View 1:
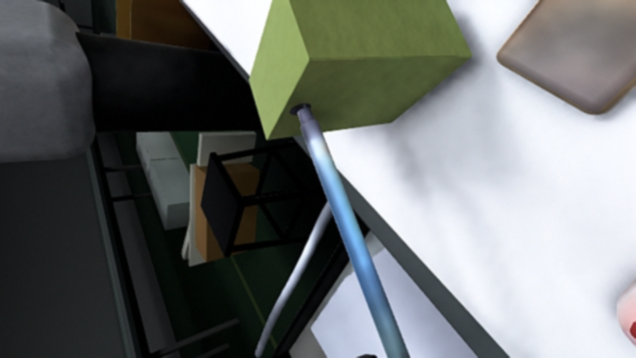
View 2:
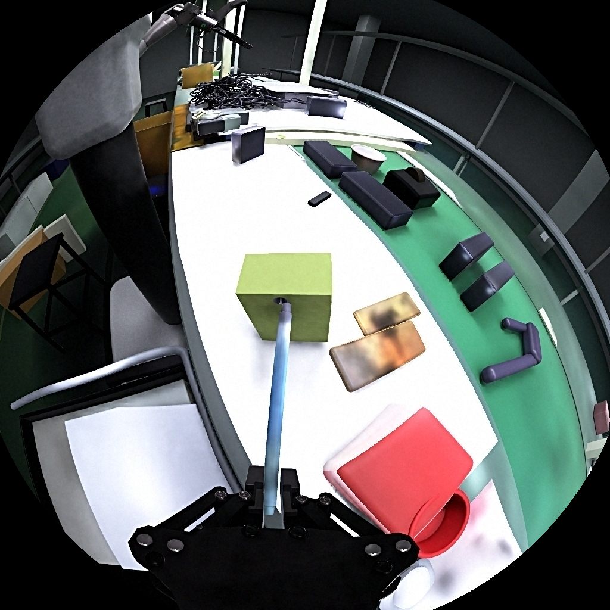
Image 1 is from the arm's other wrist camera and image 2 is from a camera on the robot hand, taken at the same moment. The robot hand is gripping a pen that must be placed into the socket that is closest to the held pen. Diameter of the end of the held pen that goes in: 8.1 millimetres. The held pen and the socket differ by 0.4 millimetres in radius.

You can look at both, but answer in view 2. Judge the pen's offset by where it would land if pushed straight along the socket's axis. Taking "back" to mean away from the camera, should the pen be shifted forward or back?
back
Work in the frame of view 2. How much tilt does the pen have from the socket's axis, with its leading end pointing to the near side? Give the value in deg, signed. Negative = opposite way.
+4
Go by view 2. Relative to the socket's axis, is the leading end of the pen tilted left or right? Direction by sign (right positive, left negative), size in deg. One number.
+1
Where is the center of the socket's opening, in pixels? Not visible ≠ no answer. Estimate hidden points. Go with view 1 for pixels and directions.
[300, 109]
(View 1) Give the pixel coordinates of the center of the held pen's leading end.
[303, 110]
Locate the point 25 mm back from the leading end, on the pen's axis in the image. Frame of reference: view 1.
[324, 164]
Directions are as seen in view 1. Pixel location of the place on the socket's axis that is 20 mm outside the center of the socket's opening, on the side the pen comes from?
[314, 150]
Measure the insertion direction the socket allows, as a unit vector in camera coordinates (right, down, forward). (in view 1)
[-0.30, -0.93, 0.21]
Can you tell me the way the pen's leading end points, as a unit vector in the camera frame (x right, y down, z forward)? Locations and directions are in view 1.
[-0.35, -0.92, 0.16]
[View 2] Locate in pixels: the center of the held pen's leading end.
[286, 304]
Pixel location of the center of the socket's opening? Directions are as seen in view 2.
[280, 301]
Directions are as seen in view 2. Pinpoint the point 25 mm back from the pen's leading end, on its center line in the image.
[282, 341]
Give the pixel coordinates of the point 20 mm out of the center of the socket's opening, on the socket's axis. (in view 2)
[277, 328]
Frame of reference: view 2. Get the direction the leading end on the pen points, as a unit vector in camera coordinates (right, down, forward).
[0.07, -0.89, 0.45]
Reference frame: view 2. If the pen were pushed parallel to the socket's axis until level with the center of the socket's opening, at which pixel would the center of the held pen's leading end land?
[287, 300]
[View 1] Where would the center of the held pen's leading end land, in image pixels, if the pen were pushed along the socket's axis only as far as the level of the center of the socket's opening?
[301, 104]
